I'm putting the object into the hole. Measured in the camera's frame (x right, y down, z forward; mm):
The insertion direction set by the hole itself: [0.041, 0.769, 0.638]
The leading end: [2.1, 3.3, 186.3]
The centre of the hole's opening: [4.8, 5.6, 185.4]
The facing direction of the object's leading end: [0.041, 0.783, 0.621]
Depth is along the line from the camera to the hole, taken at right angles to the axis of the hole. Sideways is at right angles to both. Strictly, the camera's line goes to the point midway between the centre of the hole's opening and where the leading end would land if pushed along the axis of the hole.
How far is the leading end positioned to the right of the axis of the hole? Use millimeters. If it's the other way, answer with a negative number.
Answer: -3
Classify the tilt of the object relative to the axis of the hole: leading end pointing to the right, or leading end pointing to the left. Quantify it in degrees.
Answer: 0 deg
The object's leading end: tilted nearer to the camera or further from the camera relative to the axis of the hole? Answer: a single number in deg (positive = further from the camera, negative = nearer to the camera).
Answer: -1
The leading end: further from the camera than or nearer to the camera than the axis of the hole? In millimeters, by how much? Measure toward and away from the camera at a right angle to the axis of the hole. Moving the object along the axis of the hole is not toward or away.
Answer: 2 mm further
